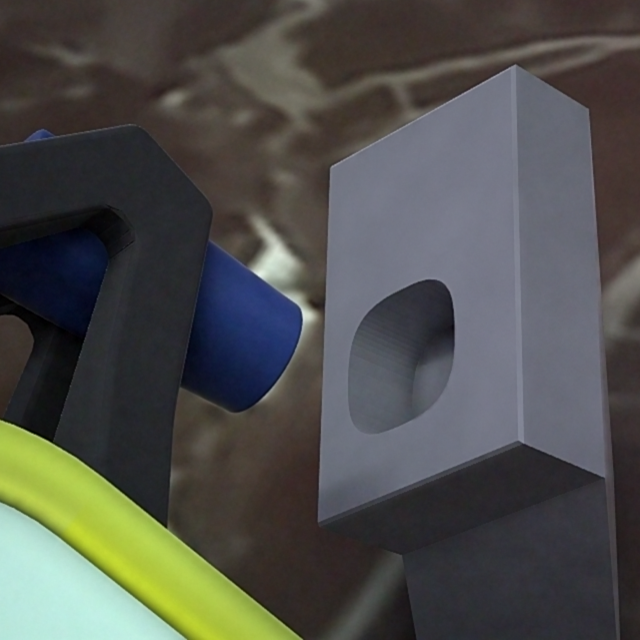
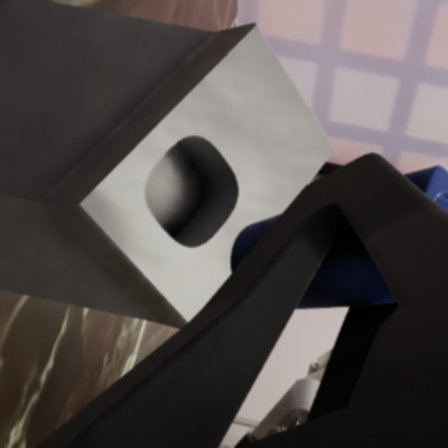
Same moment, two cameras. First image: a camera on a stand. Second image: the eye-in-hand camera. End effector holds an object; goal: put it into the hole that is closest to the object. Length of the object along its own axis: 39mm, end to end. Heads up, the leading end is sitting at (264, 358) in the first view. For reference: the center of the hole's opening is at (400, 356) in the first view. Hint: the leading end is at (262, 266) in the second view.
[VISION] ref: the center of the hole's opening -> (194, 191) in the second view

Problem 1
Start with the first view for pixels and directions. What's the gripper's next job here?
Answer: Swing the object's tail end 8° toward the bottom of the picture and 12° to the near side, pivoting on its leading end. Shift the object 7 mm toward the top of the picture and 12 mm to the far side. Then slide it straight in.
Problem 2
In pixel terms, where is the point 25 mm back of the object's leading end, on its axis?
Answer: (98, 258)
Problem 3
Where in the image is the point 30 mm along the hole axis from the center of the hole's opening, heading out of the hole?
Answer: (234, 283)
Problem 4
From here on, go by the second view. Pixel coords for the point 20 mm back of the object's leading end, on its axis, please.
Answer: (348, 249)
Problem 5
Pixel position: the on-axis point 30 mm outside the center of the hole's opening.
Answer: (288, 194)
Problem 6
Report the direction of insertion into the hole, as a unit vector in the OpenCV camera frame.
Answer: [-0.71, -0.01, 0.70]
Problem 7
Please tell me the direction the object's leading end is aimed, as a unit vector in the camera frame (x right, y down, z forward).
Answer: [-0.76, 0.22, 0.61]
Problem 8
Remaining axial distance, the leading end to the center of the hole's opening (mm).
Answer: 29 mm
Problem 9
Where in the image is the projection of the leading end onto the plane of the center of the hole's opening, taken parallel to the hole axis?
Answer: (172, 253)
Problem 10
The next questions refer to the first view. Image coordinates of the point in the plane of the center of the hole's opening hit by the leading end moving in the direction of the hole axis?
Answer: (428, 426)
